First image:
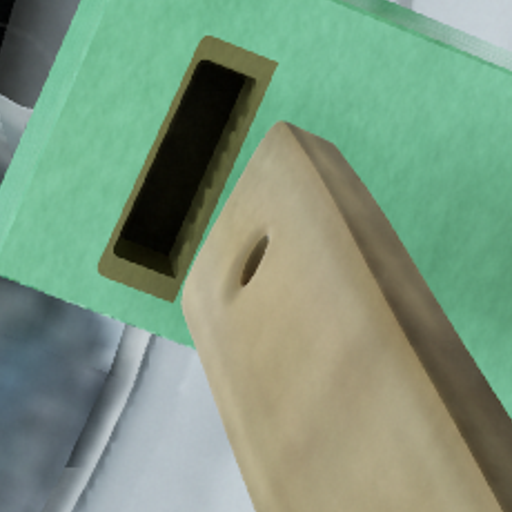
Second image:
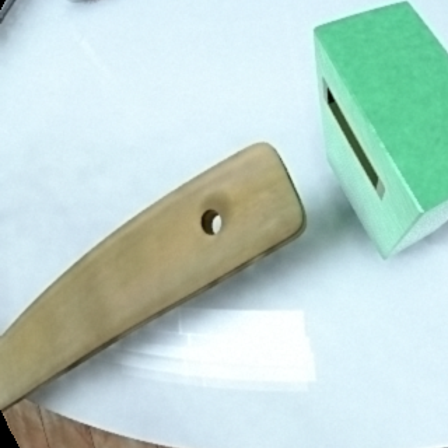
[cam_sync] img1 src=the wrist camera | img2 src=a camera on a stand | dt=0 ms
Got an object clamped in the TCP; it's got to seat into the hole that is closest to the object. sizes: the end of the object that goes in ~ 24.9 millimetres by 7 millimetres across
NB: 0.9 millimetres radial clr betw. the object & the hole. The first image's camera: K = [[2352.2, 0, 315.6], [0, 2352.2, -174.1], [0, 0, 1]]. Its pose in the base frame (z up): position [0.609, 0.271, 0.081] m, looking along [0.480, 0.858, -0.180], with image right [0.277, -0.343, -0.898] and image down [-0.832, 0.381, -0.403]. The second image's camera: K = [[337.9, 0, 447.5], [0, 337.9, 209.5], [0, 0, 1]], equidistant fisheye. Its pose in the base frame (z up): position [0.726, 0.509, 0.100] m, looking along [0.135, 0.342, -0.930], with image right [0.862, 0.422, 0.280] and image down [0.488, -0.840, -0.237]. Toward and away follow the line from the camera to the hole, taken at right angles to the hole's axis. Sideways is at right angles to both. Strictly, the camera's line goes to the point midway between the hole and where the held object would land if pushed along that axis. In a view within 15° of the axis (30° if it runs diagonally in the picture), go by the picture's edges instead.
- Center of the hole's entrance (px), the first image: (186, 167)
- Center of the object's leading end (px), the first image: (249, 213)
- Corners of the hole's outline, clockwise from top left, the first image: (197, 55), (262, 81), (175, 279), (110, 254)
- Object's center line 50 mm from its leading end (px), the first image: (323, 368)
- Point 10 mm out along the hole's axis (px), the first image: (194, 188)
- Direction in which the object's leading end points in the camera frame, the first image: [-0.17, -0.13, 0.98]
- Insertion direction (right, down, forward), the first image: [-0.15, -0.10, 0.98]
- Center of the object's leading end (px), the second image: (291, 180)
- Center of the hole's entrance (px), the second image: (350, 136)
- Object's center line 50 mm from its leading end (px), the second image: (135, 273)
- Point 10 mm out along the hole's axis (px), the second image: (312, 155)
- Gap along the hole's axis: 0.0168 m
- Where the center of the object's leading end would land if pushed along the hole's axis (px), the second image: (352, 150)
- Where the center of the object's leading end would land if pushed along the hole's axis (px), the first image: (232, 176)

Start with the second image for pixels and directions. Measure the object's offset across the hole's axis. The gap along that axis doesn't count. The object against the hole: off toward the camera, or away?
away

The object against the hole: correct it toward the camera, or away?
toward the camera

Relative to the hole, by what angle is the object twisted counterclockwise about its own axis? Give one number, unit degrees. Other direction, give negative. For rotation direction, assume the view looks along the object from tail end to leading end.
-4

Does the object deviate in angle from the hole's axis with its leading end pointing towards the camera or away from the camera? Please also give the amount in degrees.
Towards, 2 deg

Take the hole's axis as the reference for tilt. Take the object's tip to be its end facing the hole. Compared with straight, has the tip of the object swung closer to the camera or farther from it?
closer
